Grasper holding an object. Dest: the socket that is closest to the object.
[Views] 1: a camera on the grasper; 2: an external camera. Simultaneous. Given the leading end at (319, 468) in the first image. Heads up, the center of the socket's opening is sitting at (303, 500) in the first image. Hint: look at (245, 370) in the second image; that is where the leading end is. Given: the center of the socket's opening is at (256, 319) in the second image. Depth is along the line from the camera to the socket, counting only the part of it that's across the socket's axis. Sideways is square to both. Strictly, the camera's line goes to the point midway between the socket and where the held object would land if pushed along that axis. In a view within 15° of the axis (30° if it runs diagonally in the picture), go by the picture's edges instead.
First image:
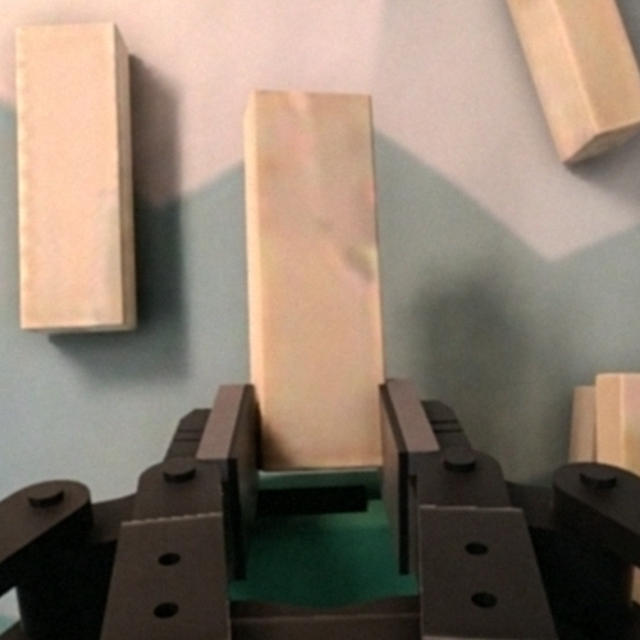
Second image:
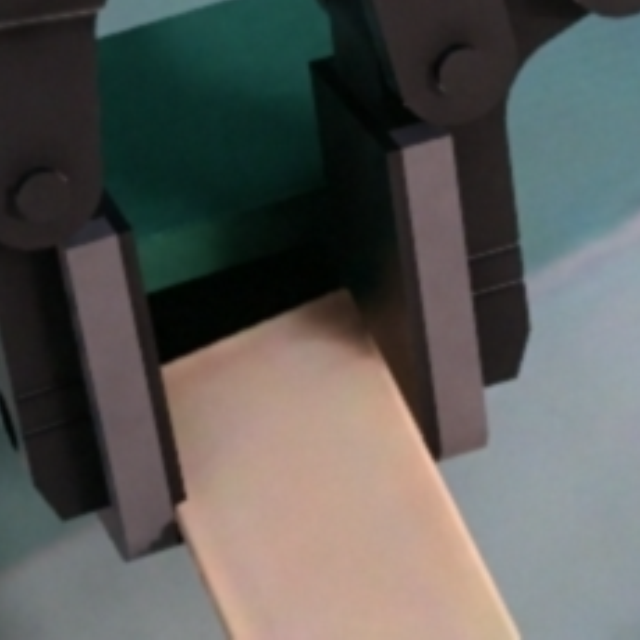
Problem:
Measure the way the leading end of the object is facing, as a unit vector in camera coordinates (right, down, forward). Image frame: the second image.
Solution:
[-0.36, -0.71, 0.61]

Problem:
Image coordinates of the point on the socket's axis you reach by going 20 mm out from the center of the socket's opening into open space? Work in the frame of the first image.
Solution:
(298, 401)

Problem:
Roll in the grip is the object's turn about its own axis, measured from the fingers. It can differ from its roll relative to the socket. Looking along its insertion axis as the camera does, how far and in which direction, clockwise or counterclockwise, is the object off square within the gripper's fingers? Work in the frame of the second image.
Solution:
It's 11° counterclockwise off square in the fingers.

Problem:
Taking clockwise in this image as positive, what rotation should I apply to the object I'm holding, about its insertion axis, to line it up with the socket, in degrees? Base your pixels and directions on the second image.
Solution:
+11°

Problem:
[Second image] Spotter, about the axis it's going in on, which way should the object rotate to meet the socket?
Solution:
Clockwise

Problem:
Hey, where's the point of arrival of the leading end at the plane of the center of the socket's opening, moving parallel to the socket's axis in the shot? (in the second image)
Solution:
(224, 333)

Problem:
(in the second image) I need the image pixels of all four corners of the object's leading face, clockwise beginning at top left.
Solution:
(115, 381), (345, 281), (370, 359), (147, 456)

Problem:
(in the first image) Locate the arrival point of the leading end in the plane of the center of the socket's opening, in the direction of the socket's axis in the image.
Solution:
(321, 499)

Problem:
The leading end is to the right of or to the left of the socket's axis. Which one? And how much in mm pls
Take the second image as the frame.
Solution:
3.6 mm left

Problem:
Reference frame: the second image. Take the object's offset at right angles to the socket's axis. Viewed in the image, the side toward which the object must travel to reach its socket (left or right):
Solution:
Right

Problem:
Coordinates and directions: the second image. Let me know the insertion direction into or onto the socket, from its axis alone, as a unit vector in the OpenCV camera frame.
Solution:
[-0.35, -0.53, 0.78]

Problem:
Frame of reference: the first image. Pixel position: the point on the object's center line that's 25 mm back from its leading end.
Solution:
(315, 342)

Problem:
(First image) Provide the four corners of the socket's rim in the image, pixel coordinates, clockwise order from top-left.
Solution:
(241, 490), (364, 485), (371, 512), (235, 517)

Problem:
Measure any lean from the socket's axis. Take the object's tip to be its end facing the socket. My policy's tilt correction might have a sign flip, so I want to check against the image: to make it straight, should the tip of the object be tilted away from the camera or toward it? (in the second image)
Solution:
The tip should be tilted away from the camera.

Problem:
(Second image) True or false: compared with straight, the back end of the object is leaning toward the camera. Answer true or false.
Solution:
false
